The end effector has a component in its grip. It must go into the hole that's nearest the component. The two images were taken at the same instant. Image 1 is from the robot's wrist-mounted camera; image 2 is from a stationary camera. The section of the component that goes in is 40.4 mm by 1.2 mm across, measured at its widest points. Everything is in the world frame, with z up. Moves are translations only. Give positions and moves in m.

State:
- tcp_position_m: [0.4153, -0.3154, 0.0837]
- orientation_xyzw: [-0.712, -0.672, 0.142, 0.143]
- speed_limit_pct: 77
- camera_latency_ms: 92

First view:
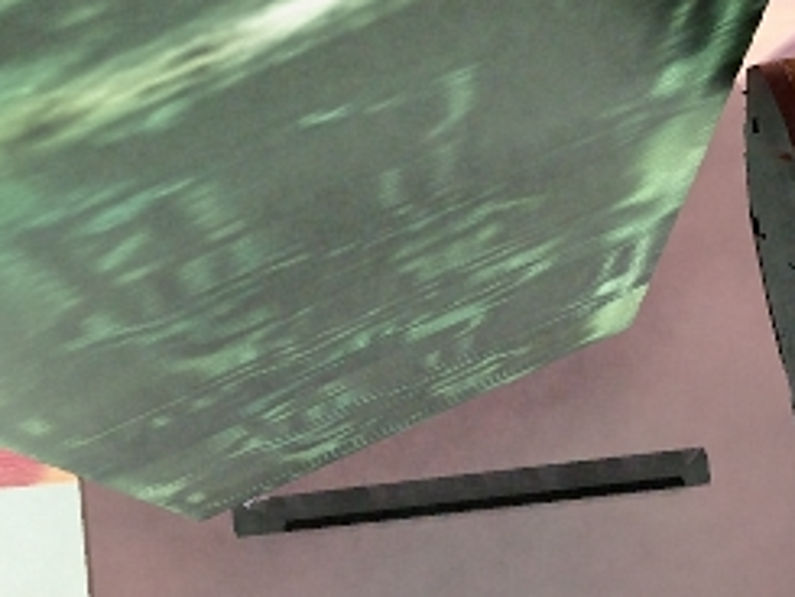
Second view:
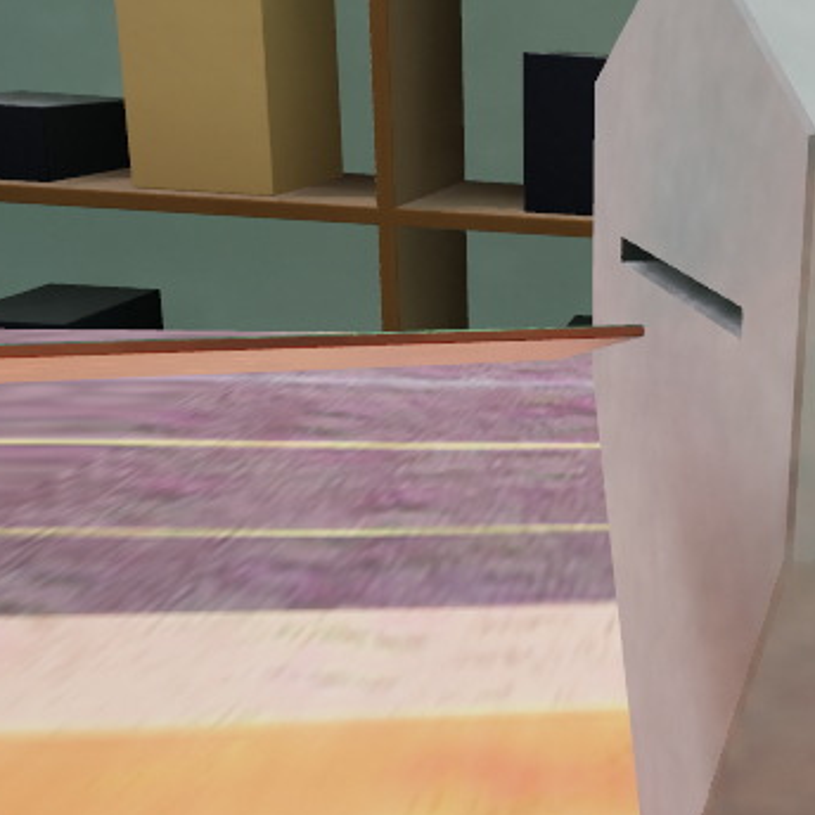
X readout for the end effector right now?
0.4153 m
